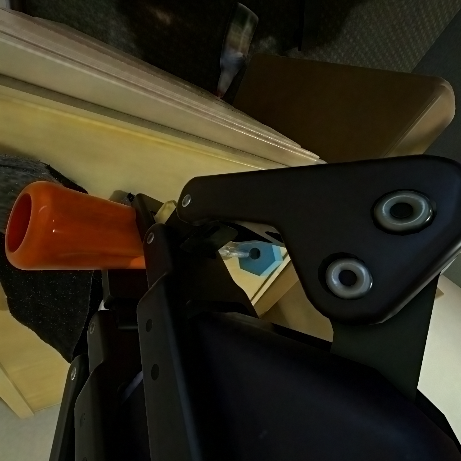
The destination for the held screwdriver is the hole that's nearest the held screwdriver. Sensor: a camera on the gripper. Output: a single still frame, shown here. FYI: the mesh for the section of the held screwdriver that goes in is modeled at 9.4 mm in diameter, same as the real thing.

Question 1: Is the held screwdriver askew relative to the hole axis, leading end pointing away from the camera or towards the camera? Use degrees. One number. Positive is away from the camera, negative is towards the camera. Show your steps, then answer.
If it were straight, the held screwdriver would be seen about 24° from end-on
It's seen about 24° from end-on
Its tail end leans 24 - 24 = 0°
=> 0
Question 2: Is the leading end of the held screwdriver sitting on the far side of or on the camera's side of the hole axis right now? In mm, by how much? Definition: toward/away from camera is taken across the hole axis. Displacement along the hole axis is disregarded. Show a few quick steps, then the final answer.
Leading end at (250, 254), hole at (254, 253)
Gap along the axis ≈ 1.4 mm
Pushed straight in, it lands at (251, 254)
Its miss has a component of 3.2 px away from the camera
Scale that way ≈ 0.79 px/mm
Offset = 3.2 / 0.79 = 4.1 mm
=> 4.1 mm to the far side
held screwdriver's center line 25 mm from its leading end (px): (241, 253)
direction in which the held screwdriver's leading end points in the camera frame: [0.49, 0.16, 0.86]
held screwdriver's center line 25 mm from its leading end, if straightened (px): (241, 253)
